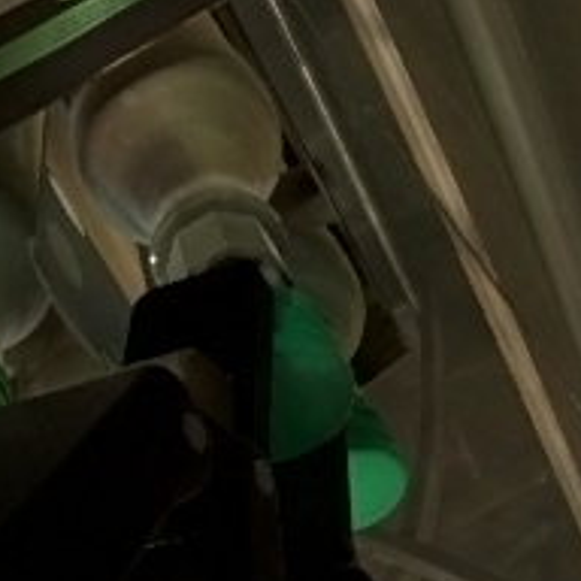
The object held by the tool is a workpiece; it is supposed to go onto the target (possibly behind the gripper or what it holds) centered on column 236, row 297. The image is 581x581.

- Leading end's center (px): (255, 345)
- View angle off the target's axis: 34°
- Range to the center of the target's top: 17.4 cm
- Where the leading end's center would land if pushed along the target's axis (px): (245, 318)
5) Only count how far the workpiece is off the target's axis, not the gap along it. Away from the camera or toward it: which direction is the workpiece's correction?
Toward the camera.
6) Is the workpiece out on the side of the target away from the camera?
Yes
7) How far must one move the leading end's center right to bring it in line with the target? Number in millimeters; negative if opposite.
0
